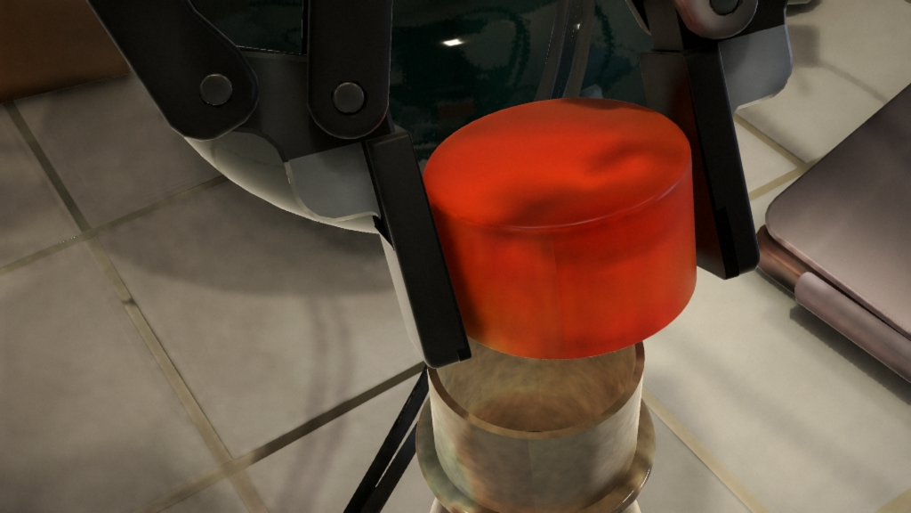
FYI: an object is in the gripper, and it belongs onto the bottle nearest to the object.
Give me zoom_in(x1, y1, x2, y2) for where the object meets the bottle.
zoom_in(310, 30, 770, 490)
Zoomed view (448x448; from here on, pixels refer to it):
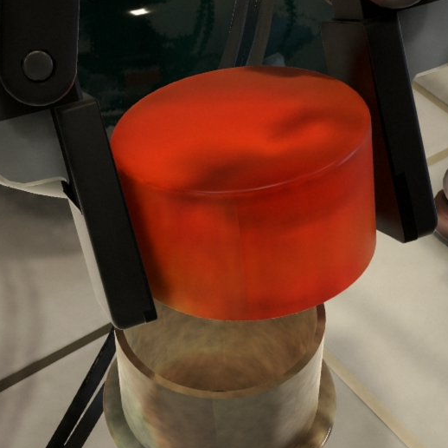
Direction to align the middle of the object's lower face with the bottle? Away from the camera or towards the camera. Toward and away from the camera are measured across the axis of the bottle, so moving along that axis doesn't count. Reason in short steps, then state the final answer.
Leading end at [252, 245], bottle at [218, 312]
Gap along the axis ≈ 10.4 mm
Pushed straight on, it lands at [251, 285]
Its miss has a component of 27.7 px away from the camera
Scale that way ≈ 4.17 px/mm
Offset = 27.7 / 4.17 = 6.6 mm
So: Towards
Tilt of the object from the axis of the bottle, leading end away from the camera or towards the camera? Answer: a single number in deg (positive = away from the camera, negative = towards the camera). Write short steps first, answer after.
Leading end at [252, 245]
20 mm back along its center line: [240, 146]
If it were straight, that would be at [254, 159]
The difference has a component of 14.8 px away from the camera
At about 4.0 px/mm, that's 14.8 / 4.0 = 3.7 mm
Its back end leans asin(3.7 / 20) = 11° that way, so its leading end points towards the camera
So: -11
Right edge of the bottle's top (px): [326, 314]
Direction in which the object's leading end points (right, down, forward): [0.15, 0.83, 0.54]
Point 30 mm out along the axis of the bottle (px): [218, 188]
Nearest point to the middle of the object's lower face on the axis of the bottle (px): [218, 272]
